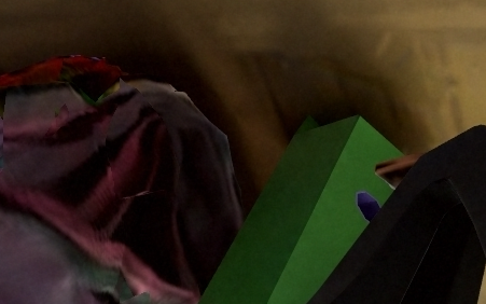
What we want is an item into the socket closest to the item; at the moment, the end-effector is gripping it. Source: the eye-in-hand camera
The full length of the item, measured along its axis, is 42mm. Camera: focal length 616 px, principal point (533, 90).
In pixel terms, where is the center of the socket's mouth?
(371, 209)
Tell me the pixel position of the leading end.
(381, 179)
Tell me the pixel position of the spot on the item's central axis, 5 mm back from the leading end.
(399, 174)
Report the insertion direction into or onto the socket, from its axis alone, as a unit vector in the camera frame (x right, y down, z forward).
[-0.82, 0.24, 0.52]
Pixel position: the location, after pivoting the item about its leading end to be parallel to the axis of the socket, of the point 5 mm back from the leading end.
(399, 175)
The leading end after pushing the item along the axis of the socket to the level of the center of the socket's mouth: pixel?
(355, 185)
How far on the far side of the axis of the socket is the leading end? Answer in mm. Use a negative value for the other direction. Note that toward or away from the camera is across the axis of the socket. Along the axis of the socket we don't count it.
-3
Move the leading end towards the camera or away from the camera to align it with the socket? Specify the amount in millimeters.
Away, 3 mm
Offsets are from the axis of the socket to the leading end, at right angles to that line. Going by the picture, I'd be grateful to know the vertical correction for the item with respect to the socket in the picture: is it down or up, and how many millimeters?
Down, 5 mm
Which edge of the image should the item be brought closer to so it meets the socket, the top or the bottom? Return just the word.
bottom
